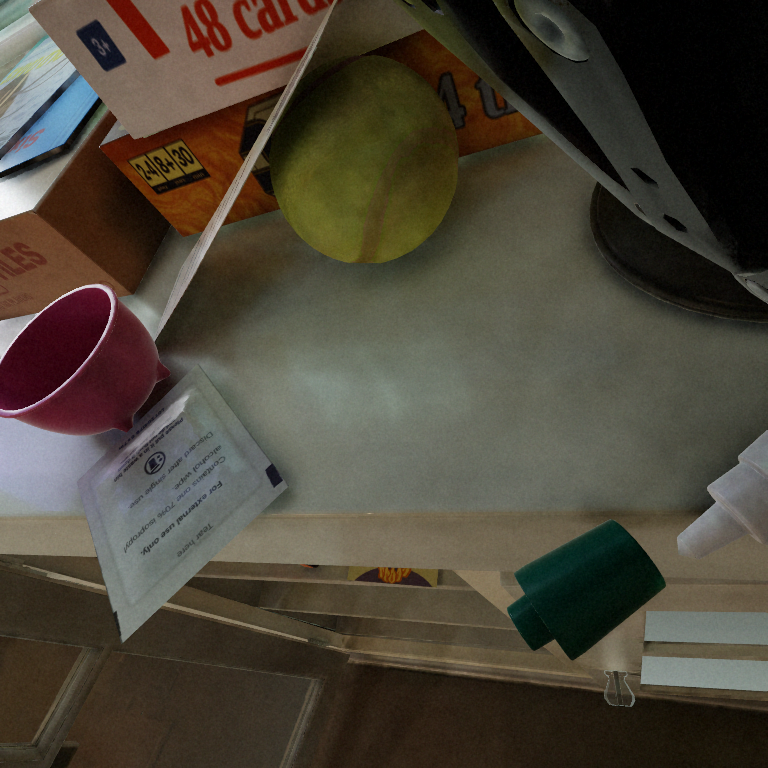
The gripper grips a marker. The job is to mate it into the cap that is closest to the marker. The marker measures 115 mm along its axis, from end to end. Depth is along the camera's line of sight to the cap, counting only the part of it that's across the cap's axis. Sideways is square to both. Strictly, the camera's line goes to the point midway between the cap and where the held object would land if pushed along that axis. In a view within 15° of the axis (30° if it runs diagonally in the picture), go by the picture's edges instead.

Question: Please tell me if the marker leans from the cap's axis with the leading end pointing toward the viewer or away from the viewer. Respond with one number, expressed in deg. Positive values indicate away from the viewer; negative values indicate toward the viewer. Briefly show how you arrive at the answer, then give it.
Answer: Leading end at (678, 554)
10 mm back along its center line: (724, 522)
If it were straight, that would be at (723, 524)
The difference has a component of 3.8 px toward the viewer
At about 1.66 px/mm, that's 3.8 / 1.66 = 2.3 mm
Its back end leans asin(2.3 / 10) = 13° that way, so its leading end points away from the viewer
Answer: 13
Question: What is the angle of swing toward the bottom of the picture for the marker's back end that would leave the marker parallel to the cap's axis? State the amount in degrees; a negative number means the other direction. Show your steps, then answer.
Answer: Leading end at (678, 554)
10 mm back along its center line: (724, 522)
If it were straight, that would be at (723, 524)
The difference has a component of 1.3 px toward the top of the picture
At about 6.37 px/mm, that's 1.3 / 6.37 = 0.2 mm
Its back end leans asin(0.2 / 10) = 1° that way, so its leading end points toward the bottom of the picture
Answer: 1
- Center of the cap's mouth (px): (637, 551)
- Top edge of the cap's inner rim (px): (613, 522)
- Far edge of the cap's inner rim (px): (633, 554)
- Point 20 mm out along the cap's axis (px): (722, 495)
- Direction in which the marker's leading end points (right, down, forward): [-0.72, 0.66, 0.22]
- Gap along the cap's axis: 5.2 mm
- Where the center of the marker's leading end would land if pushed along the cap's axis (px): (655, 569)
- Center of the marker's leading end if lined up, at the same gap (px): (659, 536)
